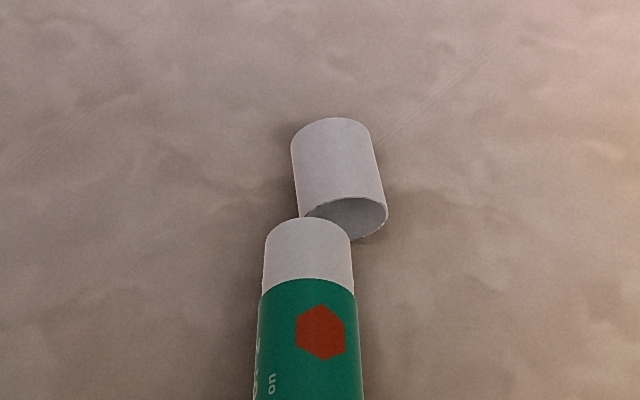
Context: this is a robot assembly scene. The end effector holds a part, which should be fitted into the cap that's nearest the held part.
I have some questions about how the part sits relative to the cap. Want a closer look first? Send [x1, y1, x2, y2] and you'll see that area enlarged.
[150, 80, 470, 400]
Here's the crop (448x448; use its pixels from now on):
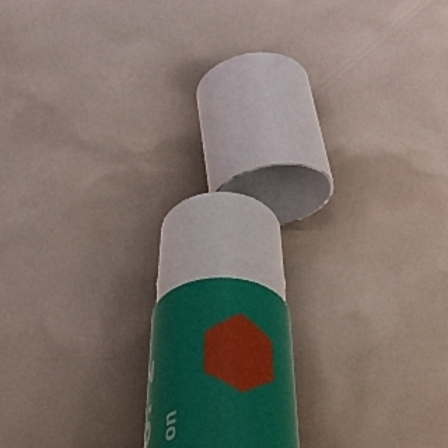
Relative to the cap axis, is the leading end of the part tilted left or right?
Right
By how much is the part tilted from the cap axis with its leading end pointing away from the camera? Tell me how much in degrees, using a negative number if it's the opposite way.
12
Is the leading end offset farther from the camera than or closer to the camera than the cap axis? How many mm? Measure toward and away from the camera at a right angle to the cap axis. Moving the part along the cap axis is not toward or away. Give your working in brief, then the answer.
Leading end at [220, 230], cap at [272, 197]
Gap along the axis ≈ 5.7 mm
Pushed straight in, it lands at [216, 198]
Its miss has a component of 8.0 px closer to the camera
Scale that way ≈ 3.25 px/mm
Offset = 8.0 / 3.25 = 2.5 mm
Final answer: Closer, 2.5 mm
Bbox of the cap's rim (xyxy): [215, 164, 330, 226]
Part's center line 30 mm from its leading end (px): [221, 411]
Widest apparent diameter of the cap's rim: 118 px
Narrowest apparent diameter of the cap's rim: 59 px
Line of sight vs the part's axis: 50 degrees
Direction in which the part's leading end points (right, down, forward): [-0.02, -0.71, 0.70]
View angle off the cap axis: 60 degrees
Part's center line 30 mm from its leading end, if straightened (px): [249, 428]
